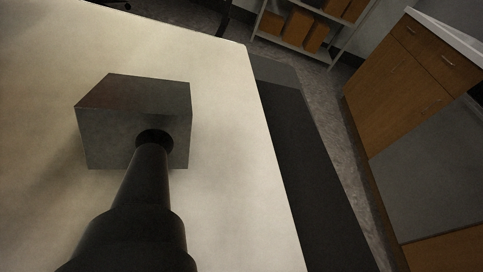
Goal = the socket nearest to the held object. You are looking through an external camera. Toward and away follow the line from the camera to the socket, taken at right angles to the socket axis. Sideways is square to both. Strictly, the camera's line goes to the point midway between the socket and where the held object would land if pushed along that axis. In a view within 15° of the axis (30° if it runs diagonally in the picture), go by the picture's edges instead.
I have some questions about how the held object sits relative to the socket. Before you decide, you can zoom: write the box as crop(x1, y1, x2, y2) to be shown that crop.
crop(60, 110, 220, 270)
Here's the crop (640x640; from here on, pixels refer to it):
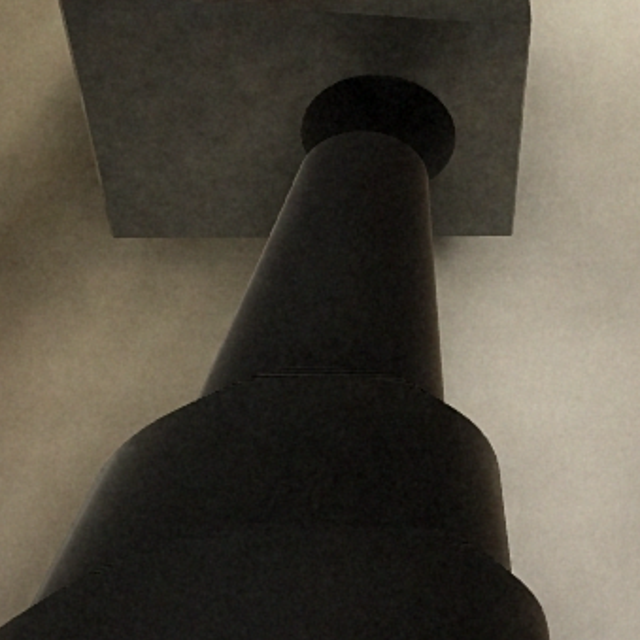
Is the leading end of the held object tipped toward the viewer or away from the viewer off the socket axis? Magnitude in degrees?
0°
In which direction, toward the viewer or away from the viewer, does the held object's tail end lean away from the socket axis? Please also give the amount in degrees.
0°
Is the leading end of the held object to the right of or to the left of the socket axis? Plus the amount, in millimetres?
0.6 mm left
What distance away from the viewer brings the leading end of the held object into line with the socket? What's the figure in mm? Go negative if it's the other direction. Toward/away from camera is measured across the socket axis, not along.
1.7
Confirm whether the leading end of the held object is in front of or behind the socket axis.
in front
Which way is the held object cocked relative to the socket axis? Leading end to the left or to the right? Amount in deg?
1° left
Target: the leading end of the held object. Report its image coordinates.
(365, 180)
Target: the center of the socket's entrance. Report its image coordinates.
(380, 136)
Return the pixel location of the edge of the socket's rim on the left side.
(301, 124)
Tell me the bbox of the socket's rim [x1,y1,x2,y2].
[300, 74, 455, 193]
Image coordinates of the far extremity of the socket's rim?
(369, 192)
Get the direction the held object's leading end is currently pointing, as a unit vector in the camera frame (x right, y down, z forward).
[-0.26, -0.53, 0.81]
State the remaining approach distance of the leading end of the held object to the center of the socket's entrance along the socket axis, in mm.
9.1 mm
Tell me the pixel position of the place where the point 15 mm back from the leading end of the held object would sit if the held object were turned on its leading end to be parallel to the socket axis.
(338, 311)
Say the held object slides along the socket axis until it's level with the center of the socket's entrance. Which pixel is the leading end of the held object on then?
(377, 120)
